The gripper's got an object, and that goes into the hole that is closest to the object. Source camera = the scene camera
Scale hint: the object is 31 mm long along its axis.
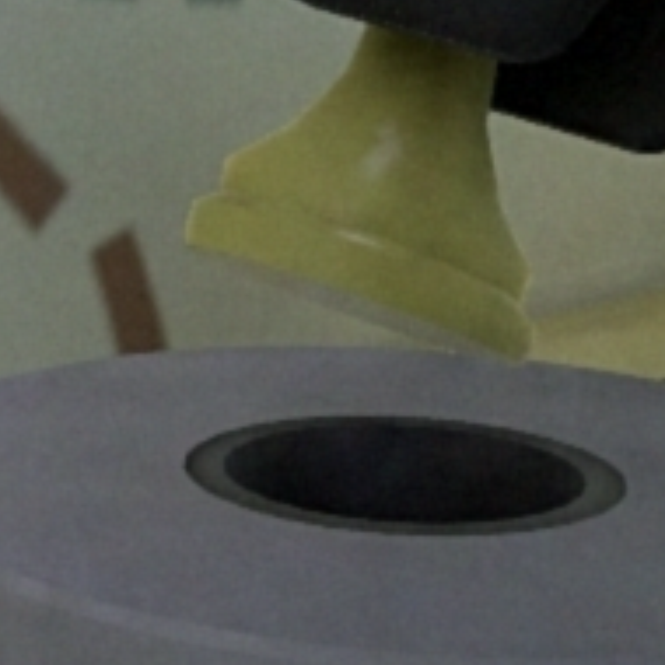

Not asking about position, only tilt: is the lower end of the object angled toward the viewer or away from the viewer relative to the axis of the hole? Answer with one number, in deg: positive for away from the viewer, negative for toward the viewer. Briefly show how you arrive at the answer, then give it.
If it were straight, the object would be seen about 77° from end-on
It's seen about 94° from end-on
Its tail end leans 94 - 77 = 17° away from the viewer, so its lower end points toward the viewer
So: -17
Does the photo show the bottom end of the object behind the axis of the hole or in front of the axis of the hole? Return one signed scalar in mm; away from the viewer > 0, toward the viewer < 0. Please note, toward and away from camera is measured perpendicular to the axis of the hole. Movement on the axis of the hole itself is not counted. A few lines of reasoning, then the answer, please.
Lower end at (350, 305), hole at (402, 471)
Gap along the axis ≈ 9.5 mm
Pushed straight in, it lands at (343, 501)
Its miss has a component of 34.6 px toward the viewer
Scale that way ≈ 6.02 px/mm
Offset = 34.6 / 6.02 = 5.7 mm
So: -5.7
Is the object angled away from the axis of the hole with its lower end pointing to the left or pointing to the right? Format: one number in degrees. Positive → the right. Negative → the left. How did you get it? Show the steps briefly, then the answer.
Lower end at (350, 305)
10 mm back along its center line: (421, 104)
If it were straight, that would be at (357, 92)
The difference has a component of 64.2 px to the right
At about 22.03 px/mm, that's 64.2 / 22.03 = 2.9 mm
Its tail end leans asin(2.9 / 10) = 17° that way, so its lower end points to the left
So: -17
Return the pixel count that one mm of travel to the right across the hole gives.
20.9
